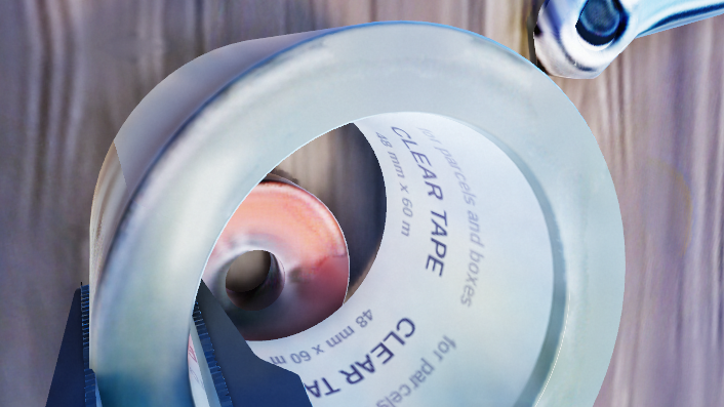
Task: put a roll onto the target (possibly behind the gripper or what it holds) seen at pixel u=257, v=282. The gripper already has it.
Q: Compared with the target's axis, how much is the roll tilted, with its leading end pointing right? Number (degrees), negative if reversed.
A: -1
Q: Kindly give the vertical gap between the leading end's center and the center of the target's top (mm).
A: 2.6 mm
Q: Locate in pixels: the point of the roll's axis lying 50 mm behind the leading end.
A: (358, 290)
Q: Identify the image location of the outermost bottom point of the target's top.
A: (256, 380)
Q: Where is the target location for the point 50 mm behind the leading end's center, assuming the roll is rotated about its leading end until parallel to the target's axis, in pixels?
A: (355, 288)
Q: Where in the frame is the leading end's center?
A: (274, 219)
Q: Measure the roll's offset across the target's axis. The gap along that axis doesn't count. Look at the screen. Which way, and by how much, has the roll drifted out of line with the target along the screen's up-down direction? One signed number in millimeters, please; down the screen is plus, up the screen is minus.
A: -21.7 mm
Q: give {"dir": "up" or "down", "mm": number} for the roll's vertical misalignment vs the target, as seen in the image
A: {"dir": "up", "mm": 21.7}
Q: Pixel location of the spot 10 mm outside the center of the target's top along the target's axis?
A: (267, 296)
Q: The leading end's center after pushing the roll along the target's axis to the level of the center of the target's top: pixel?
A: (271, 217)
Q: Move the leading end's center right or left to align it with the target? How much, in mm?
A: Left, 4.8 mm
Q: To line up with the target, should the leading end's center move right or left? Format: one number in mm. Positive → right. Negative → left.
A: -4.8
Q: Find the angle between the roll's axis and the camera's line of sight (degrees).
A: 28°
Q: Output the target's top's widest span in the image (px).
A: 209 px
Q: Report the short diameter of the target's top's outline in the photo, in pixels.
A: 185 px
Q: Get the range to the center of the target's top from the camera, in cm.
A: 16.8 cm
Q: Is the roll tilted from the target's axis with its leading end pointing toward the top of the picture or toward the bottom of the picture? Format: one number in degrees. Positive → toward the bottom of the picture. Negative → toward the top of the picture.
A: -1
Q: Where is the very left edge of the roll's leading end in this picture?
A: (89, 233)
